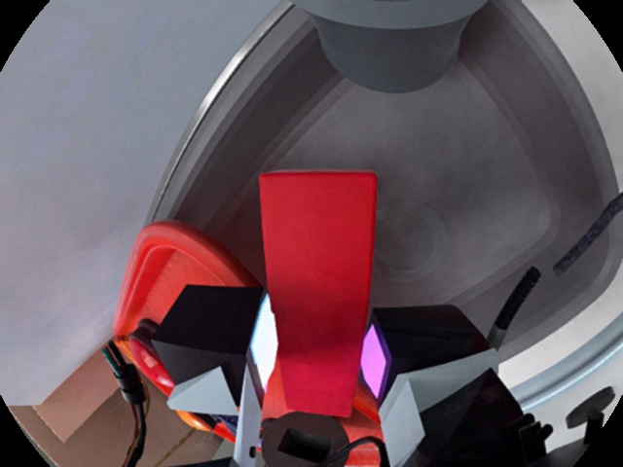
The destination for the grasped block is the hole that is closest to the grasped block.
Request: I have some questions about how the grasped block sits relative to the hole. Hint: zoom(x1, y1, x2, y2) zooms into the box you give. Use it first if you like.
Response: zoom(130, 97, 500, 467)
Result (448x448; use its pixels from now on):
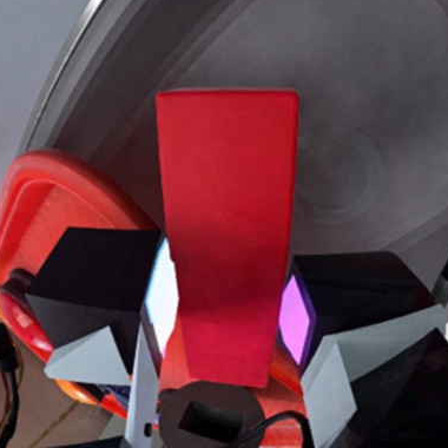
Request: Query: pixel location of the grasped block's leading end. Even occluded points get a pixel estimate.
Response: [230, 367]
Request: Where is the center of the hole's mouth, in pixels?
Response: [211, 422]
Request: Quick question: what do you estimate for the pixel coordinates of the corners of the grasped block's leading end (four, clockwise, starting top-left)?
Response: [198, 345], [270, 353], [266, 389], [187, 378]
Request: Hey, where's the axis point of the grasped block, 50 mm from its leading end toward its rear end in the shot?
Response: [231, 244]
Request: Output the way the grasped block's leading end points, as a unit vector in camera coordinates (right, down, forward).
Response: [0.02, 0.95, 0.30]
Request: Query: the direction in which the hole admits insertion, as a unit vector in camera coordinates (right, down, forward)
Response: [0.01, 0.91, 0.41]
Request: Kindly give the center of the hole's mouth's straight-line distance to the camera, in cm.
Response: 15.4 cm
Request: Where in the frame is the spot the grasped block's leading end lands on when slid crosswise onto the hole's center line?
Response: [206, 378]
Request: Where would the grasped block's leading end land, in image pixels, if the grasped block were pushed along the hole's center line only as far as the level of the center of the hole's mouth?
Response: [228, 414]
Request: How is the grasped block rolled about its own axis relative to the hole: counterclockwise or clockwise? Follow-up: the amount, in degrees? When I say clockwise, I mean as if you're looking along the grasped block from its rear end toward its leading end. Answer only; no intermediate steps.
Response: Counterclockwise, 8°
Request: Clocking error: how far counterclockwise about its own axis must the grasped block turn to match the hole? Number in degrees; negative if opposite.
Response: -8
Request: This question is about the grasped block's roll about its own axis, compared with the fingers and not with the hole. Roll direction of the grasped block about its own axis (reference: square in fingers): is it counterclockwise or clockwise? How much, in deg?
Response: Clockwise, 11°
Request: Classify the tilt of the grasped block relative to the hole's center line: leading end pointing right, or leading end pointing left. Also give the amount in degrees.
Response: 0°
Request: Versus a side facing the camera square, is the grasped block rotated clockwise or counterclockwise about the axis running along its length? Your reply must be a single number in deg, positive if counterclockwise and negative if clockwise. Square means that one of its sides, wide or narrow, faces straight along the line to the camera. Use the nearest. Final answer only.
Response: -9
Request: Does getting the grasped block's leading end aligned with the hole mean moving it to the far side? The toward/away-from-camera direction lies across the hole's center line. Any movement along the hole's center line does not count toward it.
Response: No
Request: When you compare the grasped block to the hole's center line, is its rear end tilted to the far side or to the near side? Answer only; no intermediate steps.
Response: Far side
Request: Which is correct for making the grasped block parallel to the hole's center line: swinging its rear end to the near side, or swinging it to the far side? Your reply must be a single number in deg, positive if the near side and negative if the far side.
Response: 6
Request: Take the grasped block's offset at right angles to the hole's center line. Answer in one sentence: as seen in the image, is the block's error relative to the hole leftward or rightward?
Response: Its error is rightward.
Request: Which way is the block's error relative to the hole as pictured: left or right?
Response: Right
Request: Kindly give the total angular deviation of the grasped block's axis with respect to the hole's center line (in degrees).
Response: 6°
